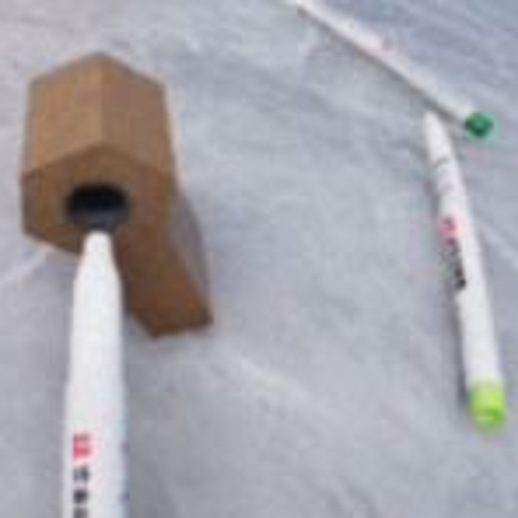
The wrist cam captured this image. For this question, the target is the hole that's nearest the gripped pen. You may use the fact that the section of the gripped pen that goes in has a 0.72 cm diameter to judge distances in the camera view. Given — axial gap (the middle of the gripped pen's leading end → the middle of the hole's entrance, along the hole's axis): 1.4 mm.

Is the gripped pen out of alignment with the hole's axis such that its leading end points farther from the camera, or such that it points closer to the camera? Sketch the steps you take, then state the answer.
Leading end at (98, 222)
50 mm back along its center line: (94, 483)
If it were straight, that would be at (105, 464)
The difference has a component of 24.5 px farther from the camera
At about 2.64 px/mm, that's 24.5 / 2.64 = 9.3 mm
Its tail end leans asin(9.3 / 50) = 11° that way, so its leading end points closer to the camera
Answer: closer
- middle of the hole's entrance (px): (96, 206)
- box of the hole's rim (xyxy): [65, 184, 127, 227]
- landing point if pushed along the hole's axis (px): (98, 217)
